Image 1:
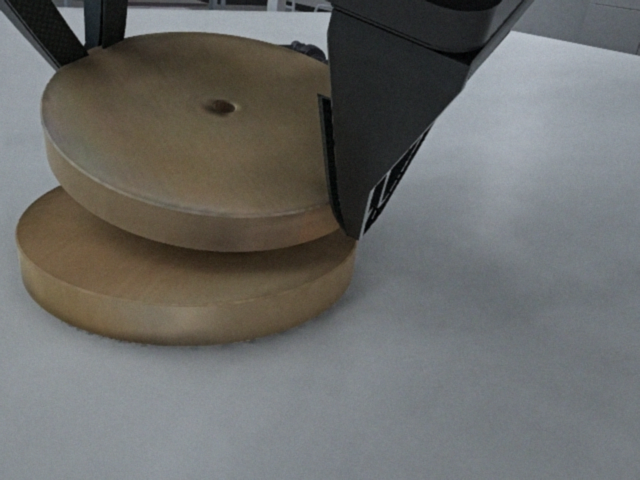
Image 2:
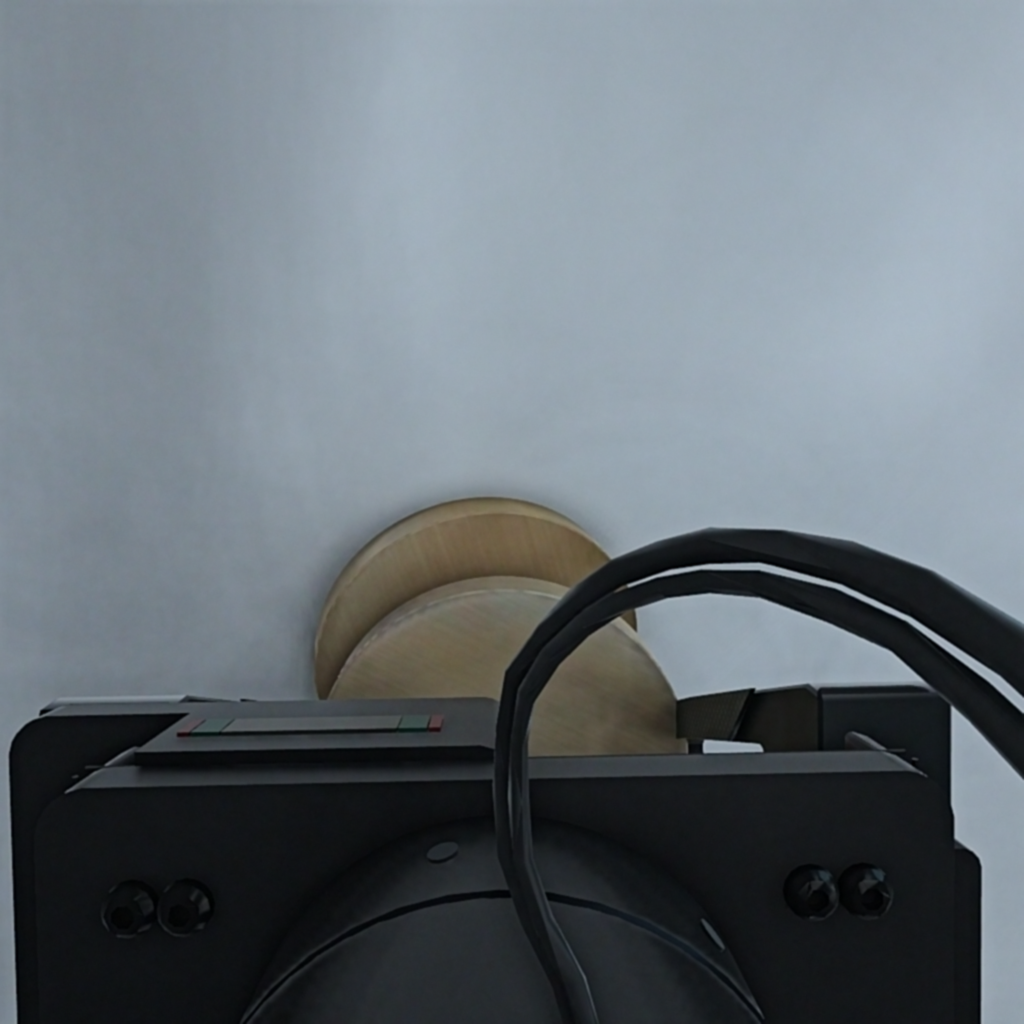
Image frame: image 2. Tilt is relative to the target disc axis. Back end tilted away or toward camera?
toward

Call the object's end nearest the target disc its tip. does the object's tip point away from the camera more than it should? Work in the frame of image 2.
yes

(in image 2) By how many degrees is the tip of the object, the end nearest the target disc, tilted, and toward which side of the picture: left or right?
9° to the right

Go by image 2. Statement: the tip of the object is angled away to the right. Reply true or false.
true

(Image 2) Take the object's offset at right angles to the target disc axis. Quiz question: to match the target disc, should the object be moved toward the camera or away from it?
Toward it

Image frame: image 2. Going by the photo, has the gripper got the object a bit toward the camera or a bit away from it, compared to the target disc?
A bit away from the camera, 12 mm.
